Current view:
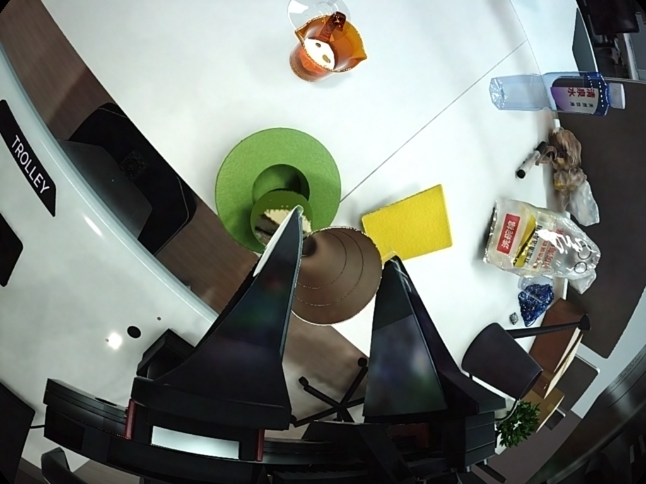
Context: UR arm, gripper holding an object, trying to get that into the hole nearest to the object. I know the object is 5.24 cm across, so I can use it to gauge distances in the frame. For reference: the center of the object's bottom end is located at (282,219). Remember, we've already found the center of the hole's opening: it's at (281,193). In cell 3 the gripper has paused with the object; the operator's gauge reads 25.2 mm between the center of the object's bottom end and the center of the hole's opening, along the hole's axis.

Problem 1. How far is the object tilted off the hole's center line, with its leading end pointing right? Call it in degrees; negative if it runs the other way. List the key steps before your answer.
Leading end at (282,219)
50 mm back along its center line: (295,234)
If it were straight, that would be at (299,237)
The difference has a component of 4.3 px left
At about 1.48 px/mm, that's 4.3 / 1.48 = 2.9 mm
Its rear end leans asin(2.9 / 50) = 3° that way, so its leading end points right
=> 3
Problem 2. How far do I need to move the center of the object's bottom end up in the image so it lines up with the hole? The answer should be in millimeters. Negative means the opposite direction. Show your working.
Leading end at (282,219), hole at (281,193)
Gap along the axis ≈ 25.2 mm
Pushed straight in, it lands at (275,213)
Its miss has a component of 19.1 px down in the image
Scale that way ≈ 1.08 px/mm
Offset = 19.1 / 1.08 = 17.7 mm
=> 17.7
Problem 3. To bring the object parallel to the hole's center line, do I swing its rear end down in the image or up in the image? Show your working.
Leading end at (282,219)
50 mm back along its center line: (295,234)
If it were straight, that would be at (299,237)
The difference has a component of 3.8 px up in the image
At about 1.46 px/mm, that's 3.8 / 1.46 = 2.6 mm
Its rear end leans asin(2.6 / 50) = 3° that way, so its leading end points down in the image
=> down
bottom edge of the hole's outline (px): (282,222)
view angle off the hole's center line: 15 degrees
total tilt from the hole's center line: 4 degrees
